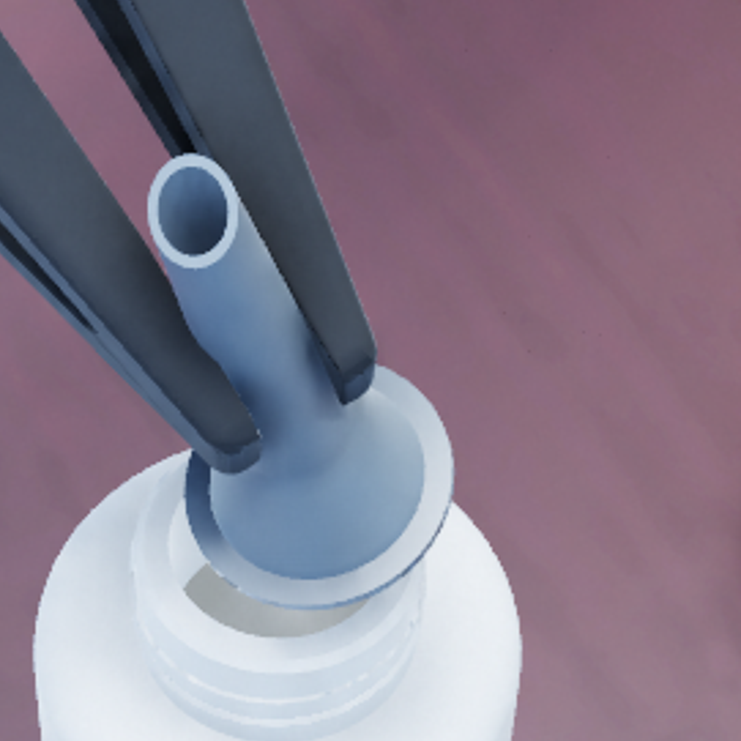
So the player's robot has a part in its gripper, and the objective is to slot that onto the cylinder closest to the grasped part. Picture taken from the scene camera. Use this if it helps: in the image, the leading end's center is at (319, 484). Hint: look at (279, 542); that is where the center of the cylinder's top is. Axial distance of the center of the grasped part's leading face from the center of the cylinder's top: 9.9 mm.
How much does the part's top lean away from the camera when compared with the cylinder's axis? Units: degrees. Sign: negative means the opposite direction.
-9
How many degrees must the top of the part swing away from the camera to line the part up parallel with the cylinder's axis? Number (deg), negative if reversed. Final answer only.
+9
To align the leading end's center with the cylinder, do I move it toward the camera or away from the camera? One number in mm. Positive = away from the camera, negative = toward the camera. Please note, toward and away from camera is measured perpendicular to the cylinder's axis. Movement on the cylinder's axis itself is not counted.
+1
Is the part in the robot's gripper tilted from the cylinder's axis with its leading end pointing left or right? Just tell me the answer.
Right
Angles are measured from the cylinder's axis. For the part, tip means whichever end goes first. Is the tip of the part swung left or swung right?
It's swung right.
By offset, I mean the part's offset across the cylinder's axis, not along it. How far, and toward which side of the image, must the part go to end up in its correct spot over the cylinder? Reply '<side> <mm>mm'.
left 3mm
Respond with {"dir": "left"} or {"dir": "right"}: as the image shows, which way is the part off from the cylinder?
{"dir": "right"}
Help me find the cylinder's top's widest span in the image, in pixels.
292 px
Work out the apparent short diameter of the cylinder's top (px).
246 px
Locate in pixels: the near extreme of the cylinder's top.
(277, 668)
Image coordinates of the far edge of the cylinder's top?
(280, 420)
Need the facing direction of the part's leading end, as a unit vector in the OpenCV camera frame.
[0.23, 0.37, 0.90]
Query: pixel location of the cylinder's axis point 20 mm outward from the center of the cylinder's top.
(279, 409)
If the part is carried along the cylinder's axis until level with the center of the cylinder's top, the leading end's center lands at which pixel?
(318, 548)
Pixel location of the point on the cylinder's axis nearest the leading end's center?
(279, 478)
